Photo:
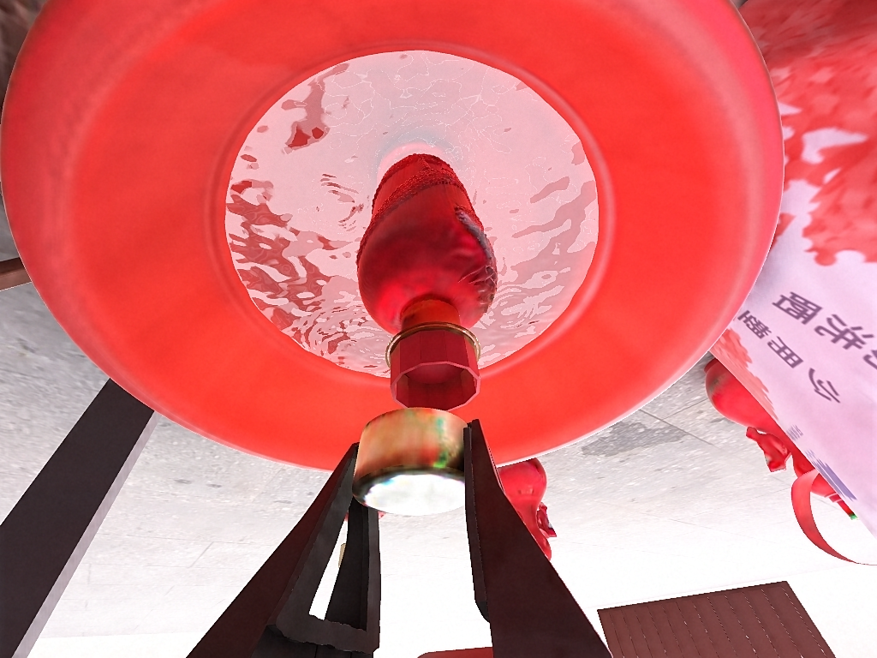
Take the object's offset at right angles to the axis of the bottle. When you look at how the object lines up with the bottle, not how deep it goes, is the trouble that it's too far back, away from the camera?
Yes
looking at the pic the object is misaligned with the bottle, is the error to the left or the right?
to the left
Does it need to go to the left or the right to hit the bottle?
right
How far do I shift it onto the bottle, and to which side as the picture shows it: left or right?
9 mm to the right
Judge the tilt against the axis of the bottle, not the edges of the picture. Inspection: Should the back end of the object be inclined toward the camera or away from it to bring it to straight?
The back end should be inclined 3° away from the camera.
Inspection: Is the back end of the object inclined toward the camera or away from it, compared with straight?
The back end is inclined 3° toward the camera.
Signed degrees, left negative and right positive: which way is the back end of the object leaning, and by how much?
-2°
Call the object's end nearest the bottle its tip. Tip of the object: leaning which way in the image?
Right
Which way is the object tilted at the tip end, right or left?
Right
